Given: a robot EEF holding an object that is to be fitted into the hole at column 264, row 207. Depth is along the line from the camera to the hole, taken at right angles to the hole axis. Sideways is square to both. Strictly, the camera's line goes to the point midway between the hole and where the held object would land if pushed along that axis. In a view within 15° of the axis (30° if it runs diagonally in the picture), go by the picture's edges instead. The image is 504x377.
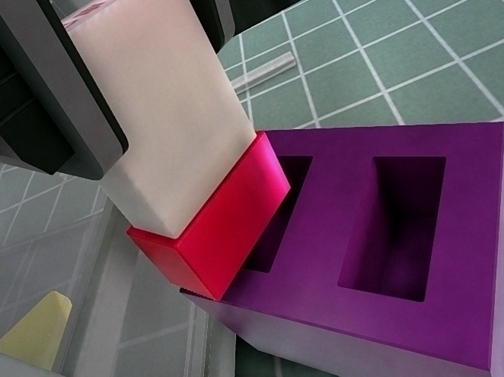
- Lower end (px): (233, 233)
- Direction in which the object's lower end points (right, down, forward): [0.35, 0.74, 0.58]
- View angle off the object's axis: 48 degrees
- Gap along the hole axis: 8 mm
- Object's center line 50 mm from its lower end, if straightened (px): (108, 99)
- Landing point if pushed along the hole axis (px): (247, 247)

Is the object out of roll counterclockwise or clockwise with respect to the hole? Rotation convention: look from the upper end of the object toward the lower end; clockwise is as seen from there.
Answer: Clockwise

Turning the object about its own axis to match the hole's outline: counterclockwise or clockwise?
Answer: Counterclockwise

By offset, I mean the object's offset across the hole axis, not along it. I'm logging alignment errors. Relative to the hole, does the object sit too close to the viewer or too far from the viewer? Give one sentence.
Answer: It sits too close to the viewer.

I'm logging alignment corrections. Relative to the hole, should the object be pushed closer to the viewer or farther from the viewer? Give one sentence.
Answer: It should be pushed farther from the viewer.

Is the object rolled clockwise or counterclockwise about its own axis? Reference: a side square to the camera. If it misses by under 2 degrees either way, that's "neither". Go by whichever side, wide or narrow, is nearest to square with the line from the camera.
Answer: Counterclockwise

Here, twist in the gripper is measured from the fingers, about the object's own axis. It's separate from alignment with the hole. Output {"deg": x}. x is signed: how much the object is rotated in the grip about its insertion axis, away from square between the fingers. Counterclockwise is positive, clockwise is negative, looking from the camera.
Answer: {"deg": -6}

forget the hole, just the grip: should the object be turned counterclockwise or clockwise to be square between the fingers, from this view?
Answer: counterclockwise

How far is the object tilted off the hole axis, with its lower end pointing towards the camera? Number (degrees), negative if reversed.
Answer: +4

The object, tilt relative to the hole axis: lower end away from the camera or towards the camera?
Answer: Towards
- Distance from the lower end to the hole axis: 14 mm
